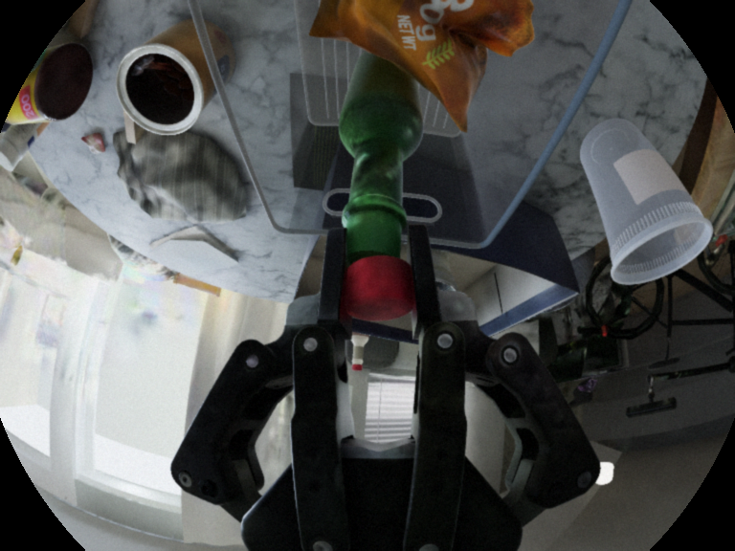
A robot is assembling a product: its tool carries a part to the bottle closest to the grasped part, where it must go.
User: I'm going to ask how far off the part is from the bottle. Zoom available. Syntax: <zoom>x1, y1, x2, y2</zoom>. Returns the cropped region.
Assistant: <zoom>320, 230, 450, 360</zoom>
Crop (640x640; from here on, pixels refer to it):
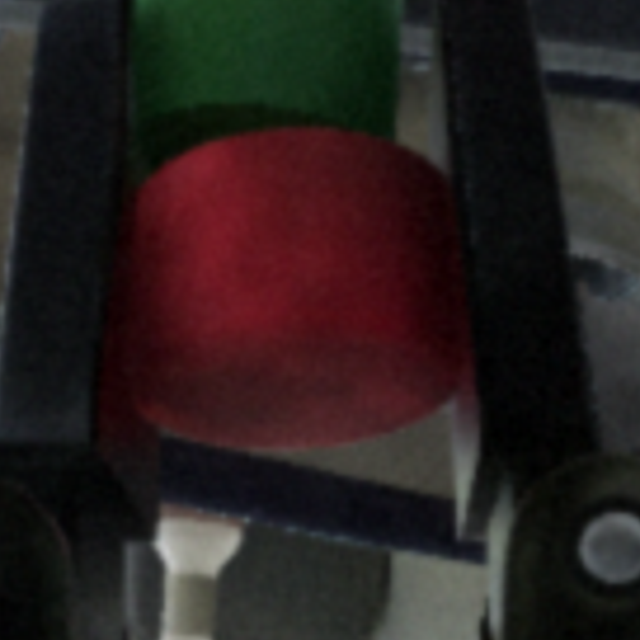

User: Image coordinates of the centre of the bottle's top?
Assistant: (252, 175)

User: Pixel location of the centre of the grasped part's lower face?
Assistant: (292, 218)

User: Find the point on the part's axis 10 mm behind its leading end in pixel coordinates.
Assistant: (297, 342)

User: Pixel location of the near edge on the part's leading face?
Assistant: (299, 124)

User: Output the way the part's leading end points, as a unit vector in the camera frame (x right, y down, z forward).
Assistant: [-0.01, -0.86, 0.50]

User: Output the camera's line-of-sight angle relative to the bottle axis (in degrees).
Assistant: 63.2°

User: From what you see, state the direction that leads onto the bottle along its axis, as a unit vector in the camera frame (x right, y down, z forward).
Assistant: [0.07, -0.91, 0.42]

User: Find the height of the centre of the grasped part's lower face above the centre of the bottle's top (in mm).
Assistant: 3.4 mm

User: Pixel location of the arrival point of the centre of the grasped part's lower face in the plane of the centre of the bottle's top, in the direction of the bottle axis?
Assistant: (295, 176)

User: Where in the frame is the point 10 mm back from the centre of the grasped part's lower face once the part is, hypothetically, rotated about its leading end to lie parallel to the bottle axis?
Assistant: (284, 347)

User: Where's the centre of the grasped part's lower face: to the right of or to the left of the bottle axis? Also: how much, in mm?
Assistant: Right, 3.2 mm

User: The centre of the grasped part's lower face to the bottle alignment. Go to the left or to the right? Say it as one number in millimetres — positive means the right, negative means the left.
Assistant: -3.2

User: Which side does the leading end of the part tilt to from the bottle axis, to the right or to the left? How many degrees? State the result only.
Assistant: Left, 5.0°

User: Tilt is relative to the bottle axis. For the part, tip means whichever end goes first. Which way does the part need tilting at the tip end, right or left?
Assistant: Right

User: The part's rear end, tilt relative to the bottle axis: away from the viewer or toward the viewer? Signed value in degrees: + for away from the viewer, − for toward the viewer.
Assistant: -5.6
